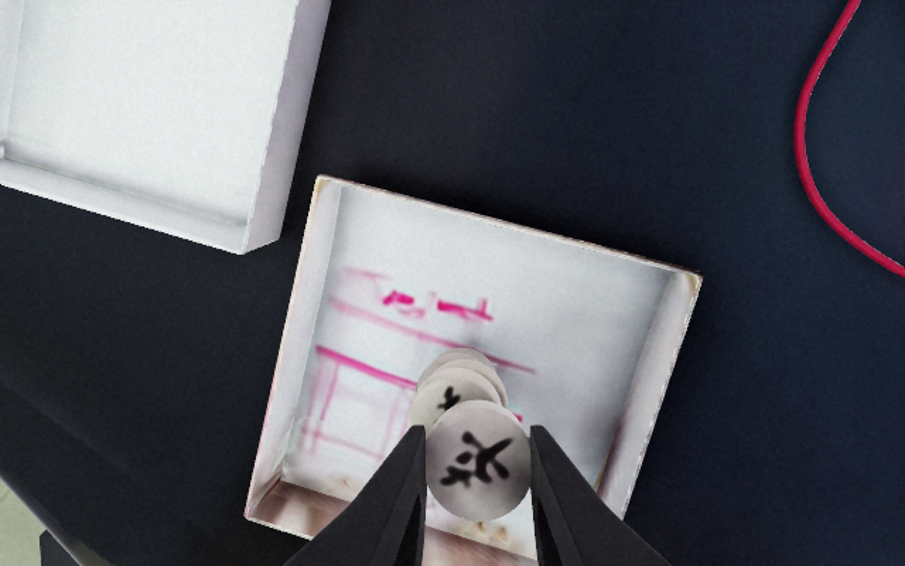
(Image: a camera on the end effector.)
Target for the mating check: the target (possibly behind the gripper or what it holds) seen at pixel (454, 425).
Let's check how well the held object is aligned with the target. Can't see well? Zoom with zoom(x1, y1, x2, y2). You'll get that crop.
zoom(360, 310, 590, 540)
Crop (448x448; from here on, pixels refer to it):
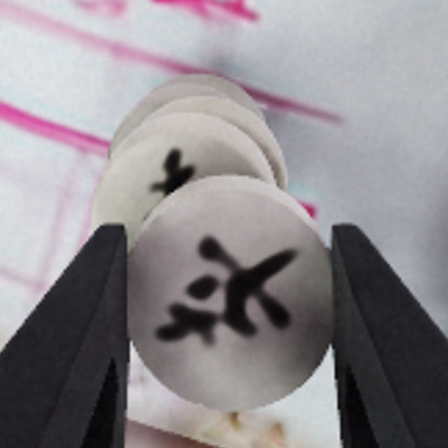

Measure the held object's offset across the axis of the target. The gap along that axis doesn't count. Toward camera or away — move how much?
3.0 mm toward the camera.

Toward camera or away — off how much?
3.0 mm away from the camera.

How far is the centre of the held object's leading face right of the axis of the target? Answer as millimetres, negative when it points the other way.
7.4

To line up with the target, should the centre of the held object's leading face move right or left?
Left

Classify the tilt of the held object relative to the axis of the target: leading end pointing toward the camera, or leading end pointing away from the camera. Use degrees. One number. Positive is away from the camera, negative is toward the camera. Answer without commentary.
10

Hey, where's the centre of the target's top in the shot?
(182, 224)

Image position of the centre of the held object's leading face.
(230, 274)

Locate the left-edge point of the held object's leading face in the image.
(132, 256)

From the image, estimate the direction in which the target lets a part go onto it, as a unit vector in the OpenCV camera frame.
[0.10, -0.10, 0.99]

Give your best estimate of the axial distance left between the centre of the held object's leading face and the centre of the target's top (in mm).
5.7

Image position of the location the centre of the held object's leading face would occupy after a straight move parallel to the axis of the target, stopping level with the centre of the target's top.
(232, 254)

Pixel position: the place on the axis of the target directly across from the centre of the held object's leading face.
(178, 242)
